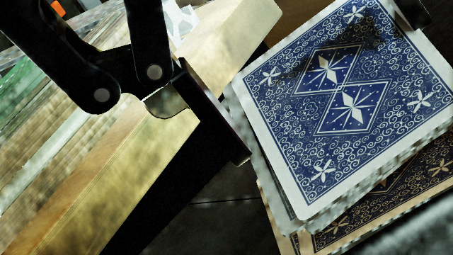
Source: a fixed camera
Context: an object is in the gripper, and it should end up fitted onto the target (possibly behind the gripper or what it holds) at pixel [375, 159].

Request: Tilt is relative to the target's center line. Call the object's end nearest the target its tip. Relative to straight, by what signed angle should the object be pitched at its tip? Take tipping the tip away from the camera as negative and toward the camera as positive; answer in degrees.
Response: +17°

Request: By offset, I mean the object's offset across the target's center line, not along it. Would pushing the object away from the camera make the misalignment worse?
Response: Yes

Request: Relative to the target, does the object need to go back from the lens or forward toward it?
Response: Forward toward the lens, 4.3 mm.

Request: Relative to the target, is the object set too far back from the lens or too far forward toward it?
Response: Too far back from the lens, 4.3 mm.

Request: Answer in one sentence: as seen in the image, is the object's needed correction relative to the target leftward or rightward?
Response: Its needed correction is rightward.

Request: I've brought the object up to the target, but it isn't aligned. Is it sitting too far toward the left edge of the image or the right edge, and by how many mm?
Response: The left edge, 1.5 mm

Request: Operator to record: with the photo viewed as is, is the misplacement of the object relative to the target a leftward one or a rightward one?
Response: Leftward

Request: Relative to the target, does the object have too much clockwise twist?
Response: No.

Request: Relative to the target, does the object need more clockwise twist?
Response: Yes.

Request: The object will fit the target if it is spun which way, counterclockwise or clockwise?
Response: clockwise

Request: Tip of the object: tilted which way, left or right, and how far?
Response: 5° to the right

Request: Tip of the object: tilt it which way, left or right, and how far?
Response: 5° to the left

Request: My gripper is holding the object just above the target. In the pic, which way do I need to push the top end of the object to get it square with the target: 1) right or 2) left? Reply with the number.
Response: 1
